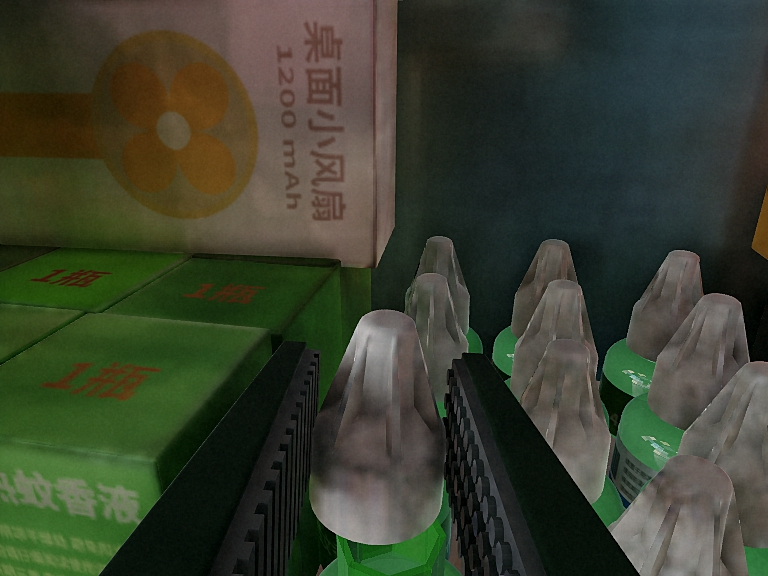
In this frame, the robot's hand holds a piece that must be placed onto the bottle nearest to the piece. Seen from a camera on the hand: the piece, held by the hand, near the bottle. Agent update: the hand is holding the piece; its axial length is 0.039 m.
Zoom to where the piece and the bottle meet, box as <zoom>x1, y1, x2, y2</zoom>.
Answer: <zoom>170, 186, 560, 576</zoom>
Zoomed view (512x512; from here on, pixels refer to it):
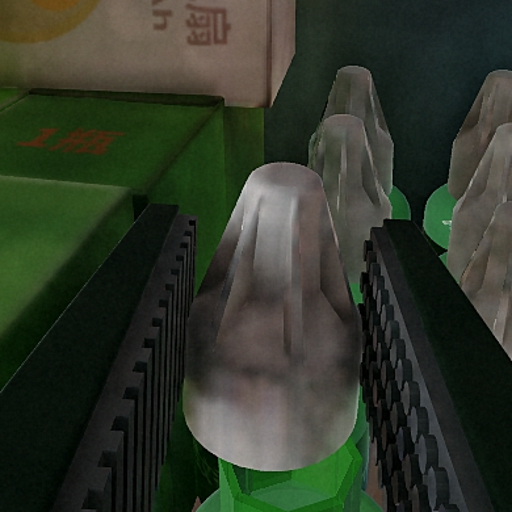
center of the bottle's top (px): [290, 456]
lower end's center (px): [270, 401]
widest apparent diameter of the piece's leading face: 174 px
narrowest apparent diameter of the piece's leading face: 127 px
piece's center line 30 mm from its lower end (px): [282, 233]
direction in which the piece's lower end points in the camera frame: [-0.06, 0.93, 0.37]
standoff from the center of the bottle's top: 4.6 mm
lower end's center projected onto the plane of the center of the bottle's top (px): [270, 424]
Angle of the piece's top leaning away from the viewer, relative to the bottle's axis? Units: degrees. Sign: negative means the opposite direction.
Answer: 1
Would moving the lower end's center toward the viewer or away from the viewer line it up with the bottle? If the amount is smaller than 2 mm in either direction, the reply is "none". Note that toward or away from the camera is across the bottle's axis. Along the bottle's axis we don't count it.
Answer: toward
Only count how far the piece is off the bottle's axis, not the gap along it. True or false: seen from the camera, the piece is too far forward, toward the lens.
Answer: False
